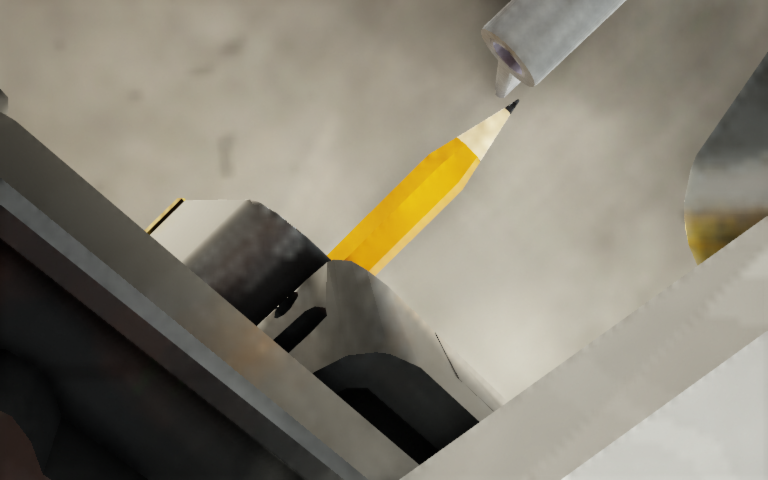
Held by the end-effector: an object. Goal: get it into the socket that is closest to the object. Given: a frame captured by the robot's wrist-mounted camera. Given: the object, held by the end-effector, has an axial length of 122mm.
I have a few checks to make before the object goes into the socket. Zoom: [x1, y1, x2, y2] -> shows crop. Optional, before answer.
[420, 40, 700, 320]
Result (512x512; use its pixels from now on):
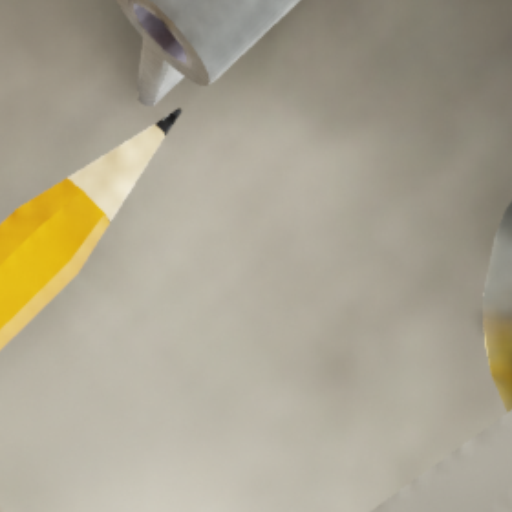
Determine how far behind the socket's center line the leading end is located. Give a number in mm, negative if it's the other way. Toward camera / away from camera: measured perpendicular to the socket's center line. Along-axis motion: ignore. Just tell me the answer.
-7.3
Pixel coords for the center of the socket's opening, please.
(160, 33)
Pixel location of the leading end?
(180, 109)
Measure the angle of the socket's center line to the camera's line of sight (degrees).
77 degrees
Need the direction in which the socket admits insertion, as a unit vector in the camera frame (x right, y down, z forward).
[0.73, -0.69, -0.02]
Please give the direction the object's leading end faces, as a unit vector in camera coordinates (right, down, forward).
[0.71, -0.70, -0.04]
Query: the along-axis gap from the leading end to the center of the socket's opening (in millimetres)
4.8 mm
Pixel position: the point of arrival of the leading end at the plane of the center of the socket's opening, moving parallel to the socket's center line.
(221, 70)
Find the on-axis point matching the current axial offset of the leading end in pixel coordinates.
(121, 70)
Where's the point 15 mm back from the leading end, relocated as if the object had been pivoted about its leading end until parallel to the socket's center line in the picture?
(52, 230)
